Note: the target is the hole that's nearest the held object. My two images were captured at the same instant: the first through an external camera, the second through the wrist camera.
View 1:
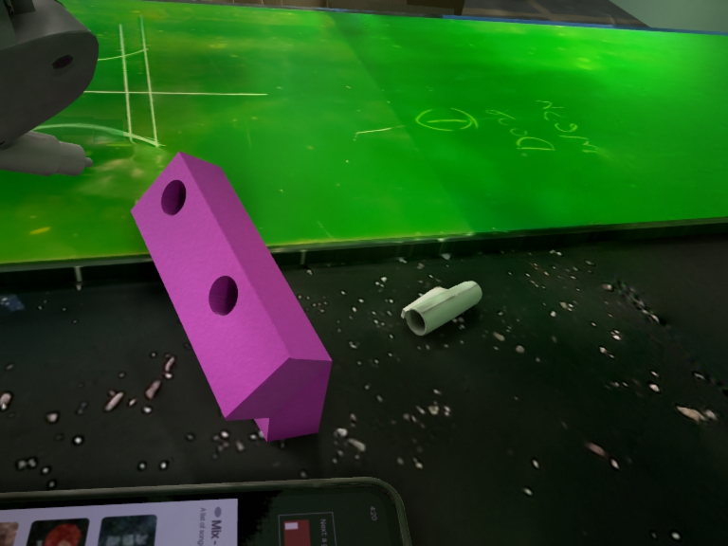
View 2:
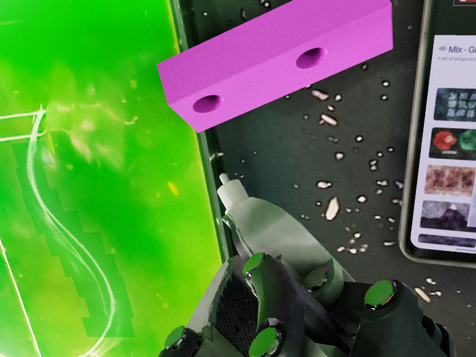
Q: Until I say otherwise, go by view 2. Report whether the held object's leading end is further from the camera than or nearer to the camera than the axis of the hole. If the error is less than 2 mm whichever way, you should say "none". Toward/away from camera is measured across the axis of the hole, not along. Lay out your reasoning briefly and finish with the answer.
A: View 2: leading end at (221, 173), hole at (208, 104)
View 1: leading end at (92, 163), hole at (173, 197)
Let g be the gap along the axis, d the offset away from view 2's camera, and s the offset to the right in view 2
s ≈ -3.3 mm
In view 2 it looks 27.5 mm out along the axis: 0.87 g + 0.5 d = 27.5
In view 1 it looks -2.7 mm across the axis (down is positive): 0.69 d + 0.72 s = -2.7
Solving: g = 31.9 mm, d = -0.5 mm
So: none

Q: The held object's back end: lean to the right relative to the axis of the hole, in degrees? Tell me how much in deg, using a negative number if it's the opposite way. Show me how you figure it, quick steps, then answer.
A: Leading end at (221, 173)
10 mm back along its center line: (233, 194)
If it were straight, that would be at (228, 196)
The difference has a component of 4.6 px to the right
At about 2.58 px/mm, that's 4.6 / 2.58 = 1.8 mm
Its back end leans asin(1.8 / 10) = 10° that way, so its leading end points to the left
So: +10

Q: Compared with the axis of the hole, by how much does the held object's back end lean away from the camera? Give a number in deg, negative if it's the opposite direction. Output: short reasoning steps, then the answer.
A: If it were straight, the held object would be seen about 68° from end-on
It's seen about 68° from end-on
Its back end leans 68 - 68 = 0°
So: 0
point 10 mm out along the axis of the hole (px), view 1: (150, 190)
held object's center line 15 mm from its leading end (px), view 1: (48, 155)
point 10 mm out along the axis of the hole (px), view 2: (214, 124)
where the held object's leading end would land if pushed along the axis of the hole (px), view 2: (200, 105)
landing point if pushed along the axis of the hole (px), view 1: (172, 189)

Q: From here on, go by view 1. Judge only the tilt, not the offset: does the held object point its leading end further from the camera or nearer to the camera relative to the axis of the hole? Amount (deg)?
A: 7 degrees further

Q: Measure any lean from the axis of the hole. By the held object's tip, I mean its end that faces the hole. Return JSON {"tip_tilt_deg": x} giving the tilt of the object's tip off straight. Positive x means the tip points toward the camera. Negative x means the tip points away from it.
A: {"tip_tilt_deg": -7}
